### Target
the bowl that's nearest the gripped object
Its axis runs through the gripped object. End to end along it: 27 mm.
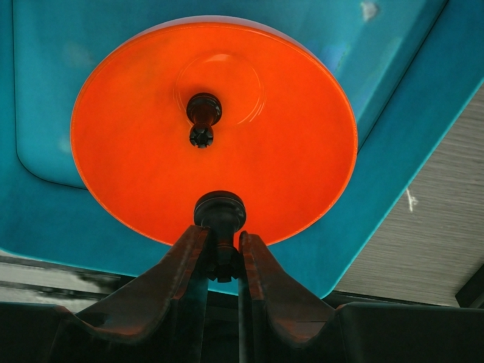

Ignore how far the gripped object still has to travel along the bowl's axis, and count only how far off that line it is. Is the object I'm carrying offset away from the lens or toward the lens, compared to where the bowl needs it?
It's offset toward the lens.

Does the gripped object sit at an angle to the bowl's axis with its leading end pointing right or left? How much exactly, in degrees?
Left, 5 degrees

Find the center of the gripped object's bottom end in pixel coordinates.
(219, 208)

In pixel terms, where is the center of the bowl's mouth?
(215, 161)

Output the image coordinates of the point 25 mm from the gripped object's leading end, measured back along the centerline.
(223, 265)

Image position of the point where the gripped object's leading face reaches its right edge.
(244, 208)

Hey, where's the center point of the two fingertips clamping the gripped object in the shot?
(225, 226)

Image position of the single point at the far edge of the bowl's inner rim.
(210, 250)

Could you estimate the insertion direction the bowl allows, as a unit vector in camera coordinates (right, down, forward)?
[0.00, -0.66, 0.75]

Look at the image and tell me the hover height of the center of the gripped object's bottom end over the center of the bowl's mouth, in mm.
32.9 mm

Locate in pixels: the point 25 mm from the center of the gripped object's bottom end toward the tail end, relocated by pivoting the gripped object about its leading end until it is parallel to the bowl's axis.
(216, 267)

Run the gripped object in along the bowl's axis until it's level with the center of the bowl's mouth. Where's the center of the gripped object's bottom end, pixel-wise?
(222, 149)

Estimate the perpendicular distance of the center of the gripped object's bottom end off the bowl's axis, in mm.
6.5 mm
